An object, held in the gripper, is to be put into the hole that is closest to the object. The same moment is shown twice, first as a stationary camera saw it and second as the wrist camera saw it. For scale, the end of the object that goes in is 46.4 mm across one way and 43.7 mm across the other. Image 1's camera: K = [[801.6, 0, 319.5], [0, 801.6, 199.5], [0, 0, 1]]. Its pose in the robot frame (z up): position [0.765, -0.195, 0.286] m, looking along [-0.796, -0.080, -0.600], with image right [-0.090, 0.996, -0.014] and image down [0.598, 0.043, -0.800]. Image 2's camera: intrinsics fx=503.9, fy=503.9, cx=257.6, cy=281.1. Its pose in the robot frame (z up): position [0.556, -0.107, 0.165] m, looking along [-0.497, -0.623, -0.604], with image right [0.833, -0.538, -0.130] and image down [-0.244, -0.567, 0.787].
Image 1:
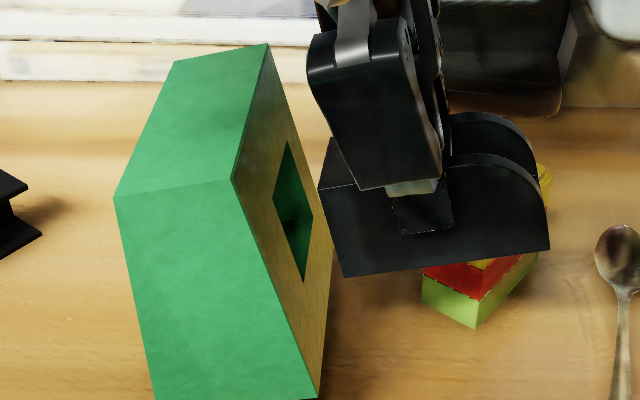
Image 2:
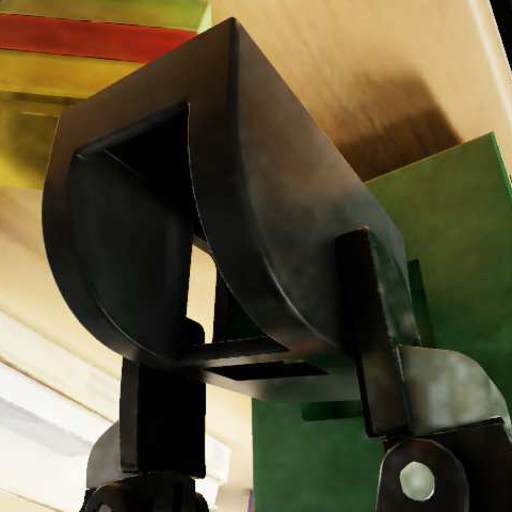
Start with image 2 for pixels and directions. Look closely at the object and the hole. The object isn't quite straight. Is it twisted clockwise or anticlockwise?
clockwise
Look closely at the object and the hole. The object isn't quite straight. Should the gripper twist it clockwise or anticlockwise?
anticlockwise
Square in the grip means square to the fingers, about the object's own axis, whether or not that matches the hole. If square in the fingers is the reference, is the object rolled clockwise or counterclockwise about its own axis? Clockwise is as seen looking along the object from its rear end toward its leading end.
clockwise
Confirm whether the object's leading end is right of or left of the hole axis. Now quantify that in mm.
1 mm right
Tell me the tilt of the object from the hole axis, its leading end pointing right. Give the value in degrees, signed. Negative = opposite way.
-1
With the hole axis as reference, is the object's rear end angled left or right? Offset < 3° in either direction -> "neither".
neither
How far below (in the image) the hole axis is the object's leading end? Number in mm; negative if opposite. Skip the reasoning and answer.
0
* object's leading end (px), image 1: (335, 204)
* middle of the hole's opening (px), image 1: (294, 208)
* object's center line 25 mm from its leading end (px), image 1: (395, 196)
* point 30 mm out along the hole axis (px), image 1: (364, 198)
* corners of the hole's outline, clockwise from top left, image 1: (285, 133), (313, 217), (304, 285), (272, 199)
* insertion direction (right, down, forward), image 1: [-0.97, 0.14, 0.22]
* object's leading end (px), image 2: (337, 325)
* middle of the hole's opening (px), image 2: (360, 343)
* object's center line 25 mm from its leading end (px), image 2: (294, 293)
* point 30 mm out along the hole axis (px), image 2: (314, 312)
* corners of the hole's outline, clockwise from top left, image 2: (293, 294), (417, 256), (448, 408), (302, 430)
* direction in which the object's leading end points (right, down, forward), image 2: [0.54, 0.38, 0.75]
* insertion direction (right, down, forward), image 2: [0.55, 0.37, 0.75]
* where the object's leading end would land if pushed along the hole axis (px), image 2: (362, 342)
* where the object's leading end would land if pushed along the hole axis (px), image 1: (294, 210)
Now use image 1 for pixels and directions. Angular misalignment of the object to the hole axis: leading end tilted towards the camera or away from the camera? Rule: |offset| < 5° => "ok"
ok
